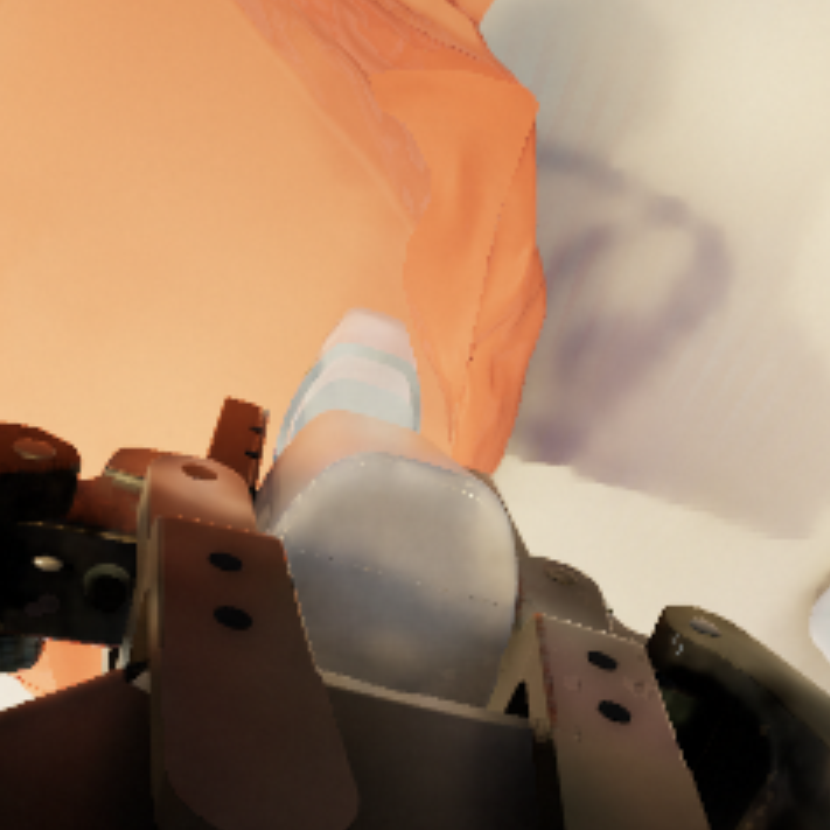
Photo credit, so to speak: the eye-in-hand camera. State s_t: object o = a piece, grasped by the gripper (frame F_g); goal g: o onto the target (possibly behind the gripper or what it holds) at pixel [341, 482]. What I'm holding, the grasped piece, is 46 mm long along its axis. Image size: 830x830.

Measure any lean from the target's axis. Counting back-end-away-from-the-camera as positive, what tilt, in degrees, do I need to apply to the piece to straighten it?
8 degrees

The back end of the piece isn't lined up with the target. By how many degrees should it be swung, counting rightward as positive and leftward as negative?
-6°
